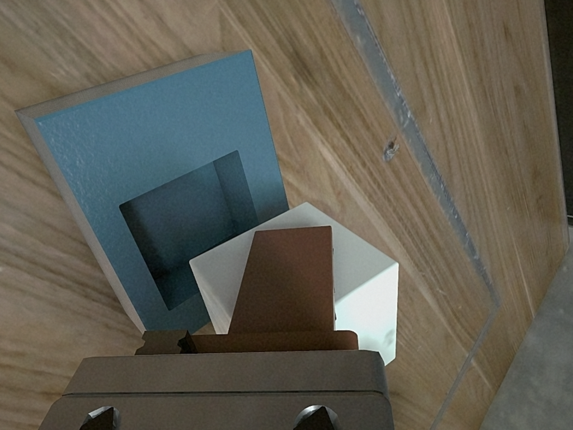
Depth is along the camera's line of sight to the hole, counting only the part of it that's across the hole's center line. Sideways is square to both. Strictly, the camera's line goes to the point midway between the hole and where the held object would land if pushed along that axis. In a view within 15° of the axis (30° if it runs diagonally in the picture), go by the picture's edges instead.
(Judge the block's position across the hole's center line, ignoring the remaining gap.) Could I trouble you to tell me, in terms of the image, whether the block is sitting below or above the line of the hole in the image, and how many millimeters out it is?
Below, 4 mm

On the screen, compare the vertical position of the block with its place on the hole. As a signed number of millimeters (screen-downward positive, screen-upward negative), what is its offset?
+4 mm

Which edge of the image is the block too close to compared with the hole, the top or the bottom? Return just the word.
bottom

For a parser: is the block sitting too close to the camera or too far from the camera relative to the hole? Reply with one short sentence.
It is too far from the camera.

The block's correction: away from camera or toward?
Toward the camera.

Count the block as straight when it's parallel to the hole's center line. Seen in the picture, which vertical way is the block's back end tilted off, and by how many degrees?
Down, 11°
